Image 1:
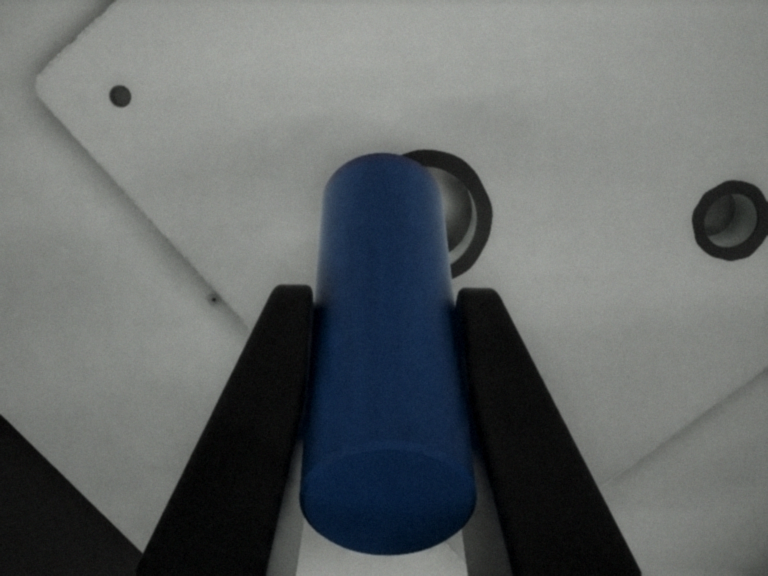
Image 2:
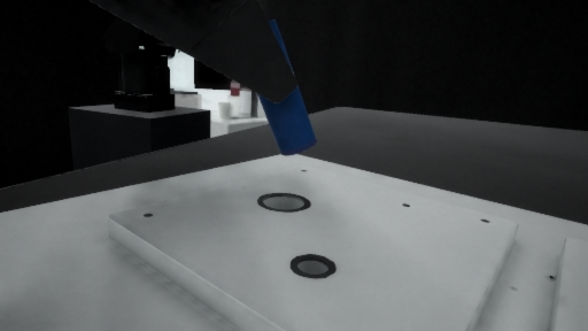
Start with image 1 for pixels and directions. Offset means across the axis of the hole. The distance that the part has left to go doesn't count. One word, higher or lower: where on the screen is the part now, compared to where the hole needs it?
higher
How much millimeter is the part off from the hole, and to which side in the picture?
6.7 mm to the left
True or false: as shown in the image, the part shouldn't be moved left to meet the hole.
True
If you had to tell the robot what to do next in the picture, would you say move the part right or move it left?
I'd say move it right.
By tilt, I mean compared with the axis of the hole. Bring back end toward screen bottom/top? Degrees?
Toward screen top, 23°
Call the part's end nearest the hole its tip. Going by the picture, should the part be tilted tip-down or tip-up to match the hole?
tip-down
